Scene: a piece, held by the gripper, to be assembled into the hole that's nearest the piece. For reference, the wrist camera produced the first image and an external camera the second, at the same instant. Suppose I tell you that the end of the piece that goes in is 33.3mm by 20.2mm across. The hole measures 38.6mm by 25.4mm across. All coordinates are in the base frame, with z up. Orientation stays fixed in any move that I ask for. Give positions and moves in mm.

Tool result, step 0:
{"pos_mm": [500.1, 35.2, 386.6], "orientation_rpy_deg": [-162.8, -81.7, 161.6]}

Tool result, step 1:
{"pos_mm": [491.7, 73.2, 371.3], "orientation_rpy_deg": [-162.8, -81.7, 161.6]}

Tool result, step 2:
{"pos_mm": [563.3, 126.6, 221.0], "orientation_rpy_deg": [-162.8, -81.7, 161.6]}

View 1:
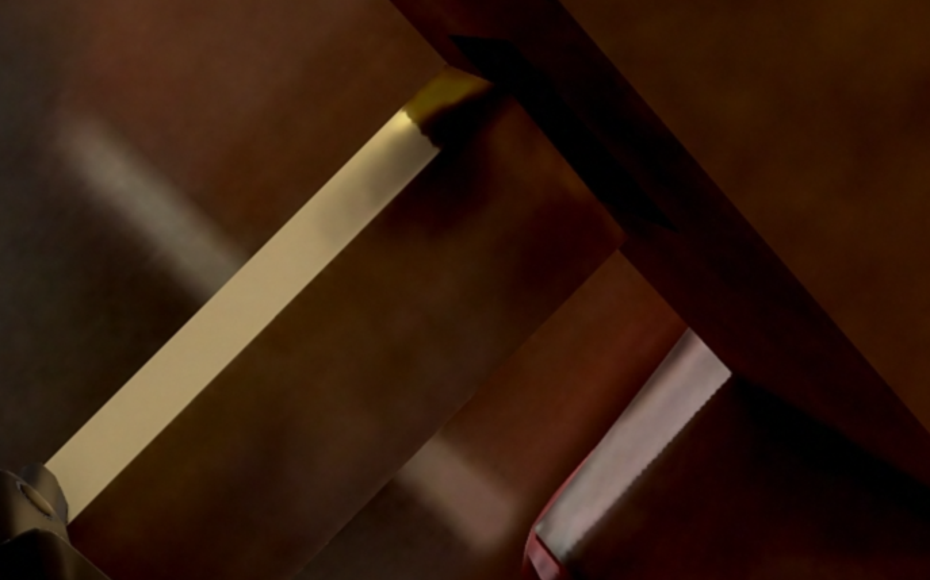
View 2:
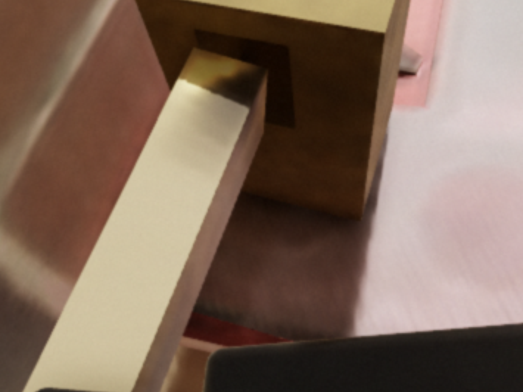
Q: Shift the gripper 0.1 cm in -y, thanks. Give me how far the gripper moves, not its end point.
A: [0.0, -1.0, 0.0]

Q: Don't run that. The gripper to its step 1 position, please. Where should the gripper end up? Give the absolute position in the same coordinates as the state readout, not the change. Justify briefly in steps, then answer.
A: Now at [563.3, 126.6, 221.0]
Move by [-71.6, -53.4, 150.3]
x: 563.3 - 71.6 = 491.7
y: 126.6 - 53.4 = 73.2
z: 221.0 + 150.3 = 371.3
=> [491.7, 73.2, 371.3]
